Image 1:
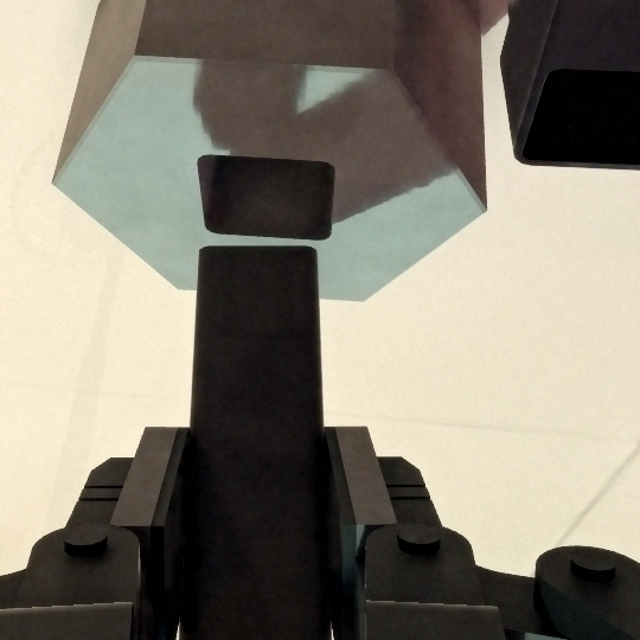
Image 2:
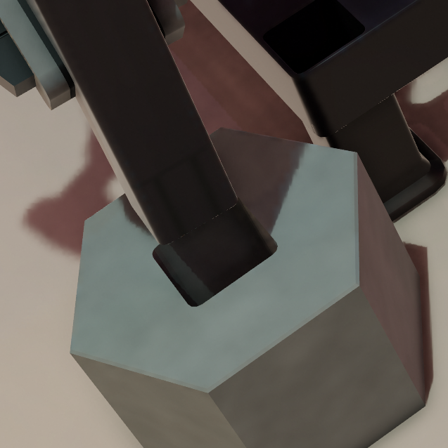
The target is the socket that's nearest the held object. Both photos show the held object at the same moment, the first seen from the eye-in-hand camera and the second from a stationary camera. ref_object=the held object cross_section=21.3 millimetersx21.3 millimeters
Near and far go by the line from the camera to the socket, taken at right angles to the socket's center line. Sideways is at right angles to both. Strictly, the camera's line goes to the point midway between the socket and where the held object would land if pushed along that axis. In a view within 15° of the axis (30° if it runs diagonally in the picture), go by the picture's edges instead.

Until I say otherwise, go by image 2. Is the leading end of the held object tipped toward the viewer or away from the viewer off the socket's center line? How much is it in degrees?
Toward, 3°
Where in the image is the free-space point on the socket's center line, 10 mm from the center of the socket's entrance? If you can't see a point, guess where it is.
(197, 224)
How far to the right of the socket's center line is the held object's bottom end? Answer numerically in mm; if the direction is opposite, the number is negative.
0.1
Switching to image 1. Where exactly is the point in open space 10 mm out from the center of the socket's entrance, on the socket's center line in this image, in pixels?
(262, 242)
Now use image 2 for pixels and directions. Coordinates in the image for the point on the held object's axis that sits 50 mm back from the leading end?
(105, 40)
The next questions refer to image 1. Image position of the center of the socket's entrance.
(266, 199)
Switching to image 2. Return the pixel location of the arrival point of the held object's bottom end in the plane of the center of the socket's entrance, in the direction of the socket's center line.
(214, 250)
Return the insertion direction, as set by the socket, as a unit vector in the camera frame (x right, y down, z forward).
[0.33, 0.61, 0.72]
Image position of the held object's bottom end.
(184, 202)
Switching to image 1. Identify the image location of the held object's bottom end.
(258, 279)
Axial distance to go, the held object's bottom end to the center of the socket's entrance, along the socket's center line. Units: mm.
18.3 mm
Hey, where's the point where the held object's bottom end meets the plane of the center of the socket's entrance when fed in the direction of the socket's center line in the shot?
(267, 199)
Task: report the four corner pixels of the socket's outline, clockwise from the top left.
(195, 153), (335, 162), (330, 241), (205, 233)
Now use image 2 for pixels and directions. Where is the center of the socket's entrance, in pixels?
(214, 250)
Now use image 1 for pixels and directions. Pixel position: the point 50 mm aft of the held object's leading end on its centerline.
(256, 542)
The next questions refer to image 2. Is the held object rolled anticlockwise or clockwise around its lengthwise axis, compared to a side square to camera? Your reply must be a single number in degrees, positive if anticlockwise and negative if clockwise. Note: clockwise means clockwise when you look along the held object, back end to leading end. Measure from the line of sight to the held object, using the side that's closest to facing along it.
7
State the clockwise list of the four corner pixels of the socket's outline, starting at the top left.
(148, 251), (234, 192), (281, 248), (192, 310)
